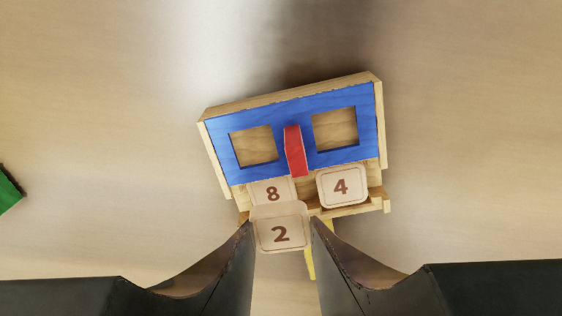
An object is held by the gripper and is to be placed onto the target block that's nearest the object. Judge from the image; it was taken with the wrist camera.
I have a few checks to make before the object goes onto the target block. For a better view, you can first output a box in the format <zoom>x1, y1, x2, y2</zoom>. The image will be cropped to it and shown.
<zoom>190, 100, 350, 260</zoom>
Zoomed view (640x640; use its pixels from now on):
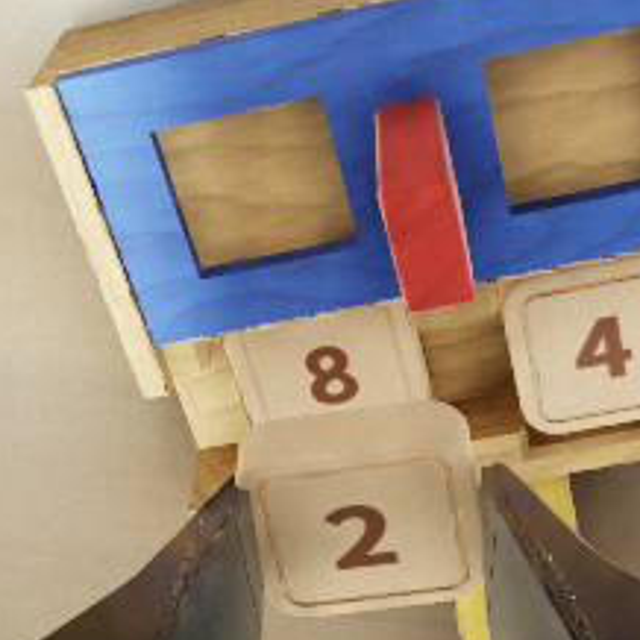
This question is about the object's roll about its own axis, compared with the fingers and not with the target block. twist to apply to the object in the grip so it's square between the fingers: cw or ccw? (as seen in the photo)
cw
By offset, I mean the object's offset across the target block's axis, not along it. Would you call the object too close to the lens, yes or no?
Yes
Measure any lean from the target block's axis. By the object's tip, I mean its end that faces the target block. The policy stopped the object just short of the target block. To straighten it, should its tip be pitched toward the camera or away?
Its tip should be pitched away from the camera.
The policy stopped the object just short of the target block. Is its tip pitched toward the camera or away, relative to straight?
Its tip is pitched toward the camera.
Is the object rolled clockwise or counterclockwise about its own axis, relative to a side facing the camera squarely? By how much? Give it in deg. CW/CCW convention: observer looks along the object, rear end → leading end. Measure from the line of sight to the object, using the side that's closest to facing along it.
8° counterclockwise
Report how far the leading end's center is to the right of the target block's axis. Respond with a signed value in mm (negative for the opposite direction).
5.0
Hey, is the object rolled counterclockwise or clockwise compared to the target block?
Clockwise
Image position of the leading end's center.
[364, 489]
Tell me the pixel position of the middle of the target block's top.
[328, 374]
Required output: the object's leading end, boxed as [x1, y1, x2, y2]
[229, 391, 487, 577]
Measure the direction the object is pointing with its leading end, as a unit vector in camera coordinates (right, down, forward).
[-0.02, -0.56, 0.83]
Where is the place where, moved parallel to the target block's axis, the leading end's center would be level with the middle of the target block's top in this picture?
[362, 345]
